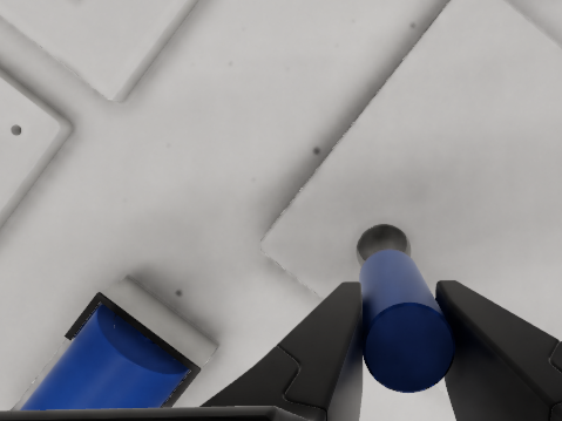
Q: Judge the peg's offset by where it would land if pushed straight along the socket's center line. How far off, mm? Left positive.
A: -0.6 mm
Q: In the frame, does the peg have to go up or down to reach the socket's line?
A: It has to go up in the frame.
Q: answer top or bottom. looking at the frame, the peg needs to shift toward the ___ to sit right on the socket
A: top
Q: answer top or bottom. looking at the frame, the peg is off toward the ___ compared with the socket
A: bottom
